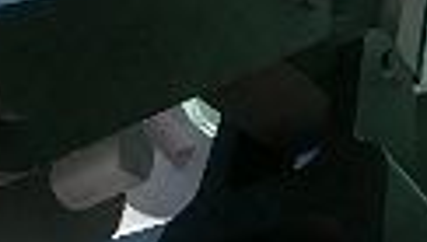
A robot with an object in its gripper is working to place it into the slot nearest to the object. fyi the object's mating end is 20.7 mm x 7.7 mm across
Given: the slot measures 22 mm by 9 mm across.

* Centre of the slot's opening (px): (158, 126)
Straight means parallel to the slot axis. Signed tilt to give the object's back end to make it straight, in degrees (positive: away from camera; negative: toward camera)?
-7°
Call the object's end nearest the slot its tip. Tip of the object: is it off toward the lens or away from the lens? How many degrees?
Toward the lens, 7°
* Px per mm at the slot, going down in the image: 4.3
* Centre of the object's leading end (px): (196, 109)
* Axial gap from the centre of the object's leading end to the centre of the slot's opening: 15 mm
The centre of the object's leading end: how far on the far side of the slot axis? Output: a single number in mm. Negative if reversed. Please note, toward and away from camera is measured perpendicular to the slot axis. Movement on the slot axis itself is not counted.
0
